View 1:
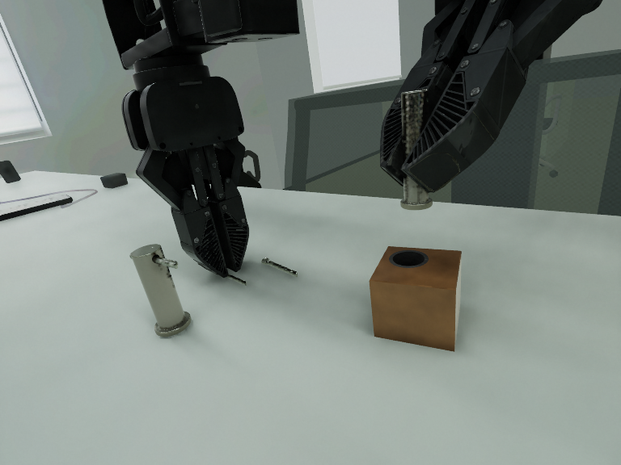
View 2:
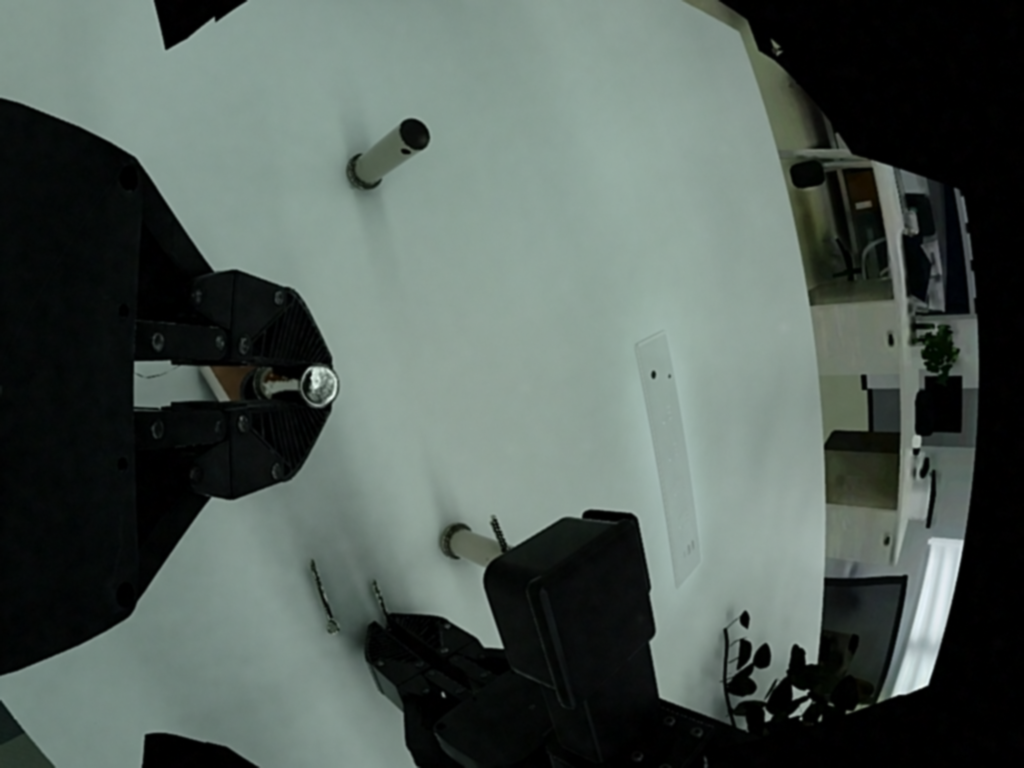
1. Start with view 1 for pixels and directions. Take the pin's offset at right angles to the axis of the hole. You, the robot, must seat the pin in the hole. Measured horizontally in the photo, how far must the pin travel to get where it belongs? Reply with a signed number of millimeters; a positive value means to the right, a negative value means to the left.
-5.7 mm
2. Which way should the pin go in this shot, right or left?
It should go left.
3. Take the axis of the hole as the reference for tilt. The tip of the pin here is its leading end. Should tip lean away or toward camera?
away
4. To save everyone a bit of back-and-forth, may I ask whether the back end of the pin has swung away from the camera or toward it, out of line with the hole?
Away
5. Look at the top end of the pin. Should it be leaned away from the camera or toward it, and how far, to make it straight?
Toward the camera, 2.1 degrees
